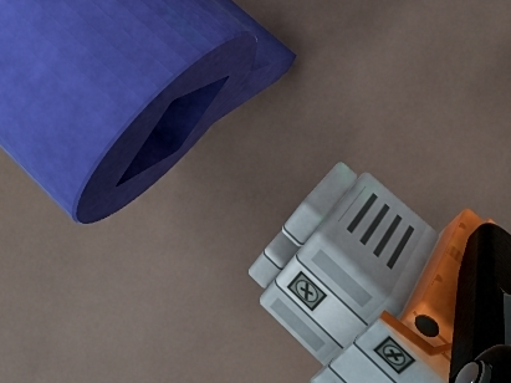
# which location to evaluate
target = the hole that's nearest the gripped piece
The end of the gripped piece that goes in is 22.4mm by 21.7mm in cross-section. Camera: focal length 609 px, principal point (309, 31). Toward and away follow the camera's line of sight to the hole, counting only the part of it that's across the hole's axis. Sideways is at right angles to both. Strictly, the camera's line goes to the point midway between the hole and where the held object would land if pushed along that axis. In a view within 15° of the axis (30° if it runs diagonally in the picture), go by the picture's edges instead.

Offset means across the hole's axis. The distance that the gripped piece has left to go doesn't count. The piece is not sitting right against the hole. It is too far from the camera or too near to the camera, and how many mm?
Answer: Too near to the camera, by 6.9 mm.
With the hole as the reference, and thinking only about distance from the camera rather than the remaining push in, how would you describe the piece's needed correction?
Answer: Further from the camera
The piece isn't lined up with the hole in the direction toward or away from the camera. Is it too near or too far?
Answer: Too near
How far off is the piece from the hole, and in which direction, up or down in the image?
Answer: 3.0 mm up
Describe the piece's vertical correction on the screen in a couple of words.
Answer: Move it down
